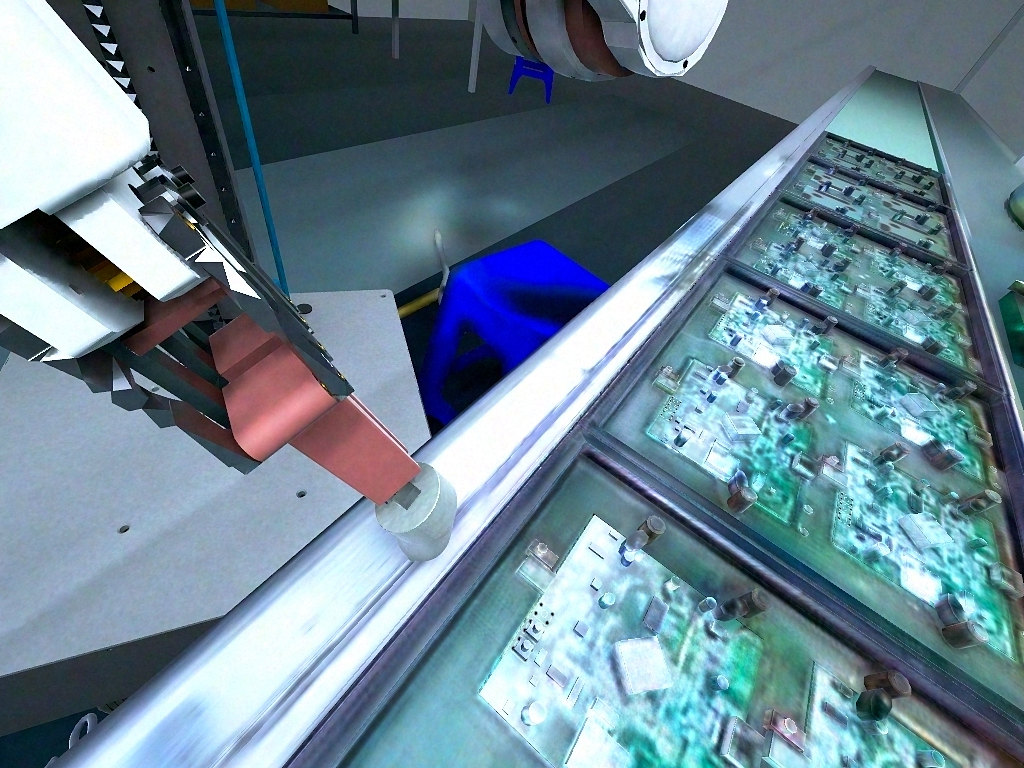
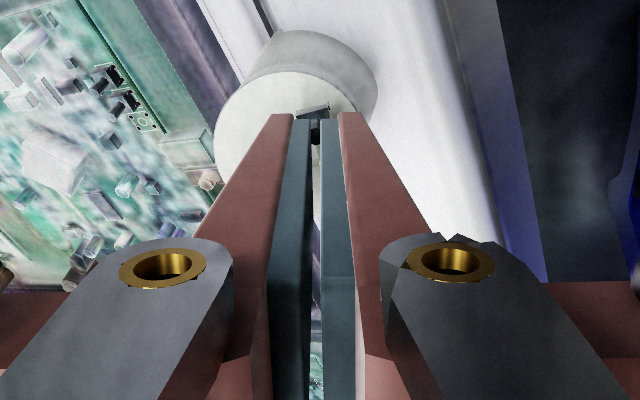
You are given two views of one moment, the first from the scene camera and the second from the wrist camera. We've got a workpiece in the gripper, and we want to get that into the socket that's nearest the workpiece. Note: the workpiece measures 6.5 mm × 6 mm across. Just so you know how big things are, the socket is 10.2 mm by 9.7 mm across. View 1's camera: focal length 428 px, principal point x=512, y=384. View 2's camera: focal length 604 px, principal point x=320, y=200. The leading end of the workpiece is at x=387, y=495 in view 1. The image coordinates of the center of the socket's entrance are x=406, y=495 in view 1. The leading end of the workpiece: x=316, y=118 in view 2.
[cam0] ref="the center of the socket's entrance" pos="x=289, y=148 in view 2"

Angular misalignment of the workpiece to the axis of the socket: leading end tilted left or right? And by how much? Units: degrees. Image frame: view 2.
Left, 1.0°
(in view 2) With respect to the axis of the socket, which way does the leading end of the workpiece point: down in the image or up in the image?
Up
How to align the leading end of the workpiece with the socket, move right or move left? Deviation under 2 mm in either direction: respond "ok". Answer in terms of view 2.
Left
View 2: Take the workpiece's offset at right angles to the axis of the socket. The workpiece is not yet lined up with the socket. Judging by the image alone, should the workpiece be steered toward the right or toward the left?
Toward the left
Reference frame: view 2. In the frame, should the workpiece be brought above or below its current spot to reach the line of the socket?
Below
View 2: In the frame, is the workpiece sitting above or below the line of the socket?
Above
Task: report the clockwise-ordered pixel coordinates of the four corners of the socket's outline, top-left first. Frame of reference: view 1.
x=407, y=480, x=421, y=491, x=406, y=511, x=391, y=499
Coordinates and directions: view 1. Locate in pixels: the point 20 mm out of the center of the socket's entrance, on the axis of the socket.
x=377, y=474
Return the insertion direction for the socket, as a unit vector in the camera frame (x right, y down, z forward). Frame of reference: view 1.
[0.36, 0.58, 0.73]
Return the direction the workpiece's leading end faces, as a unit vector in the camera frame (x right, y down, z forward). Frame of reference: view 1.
[0.29, 0.65, 0.70]
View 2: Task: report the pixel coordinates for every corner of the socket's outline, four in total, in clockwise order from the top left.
x=258, y=131, x=308, y=118, x=320, y=165, x=271, y=177
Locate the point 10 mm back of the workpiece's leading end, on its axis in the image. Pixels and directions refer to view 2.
x=315, y=135
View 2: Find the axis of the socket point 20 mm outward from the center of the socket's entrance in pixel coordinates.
x=282, y=177
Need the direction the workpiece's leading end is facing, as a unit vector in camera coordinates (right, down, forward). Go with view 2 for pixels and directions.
[0.00, -0.41, 0.91]
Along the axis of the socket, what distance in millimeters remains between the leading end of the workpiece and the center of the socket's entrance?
1.9 mm
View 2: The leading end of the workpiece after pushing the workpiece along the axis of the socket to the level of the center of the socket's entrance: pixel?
x=316, y=117
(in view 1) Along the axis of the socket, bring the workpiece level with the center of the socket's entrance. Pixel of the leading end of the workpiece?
x=389, y=497
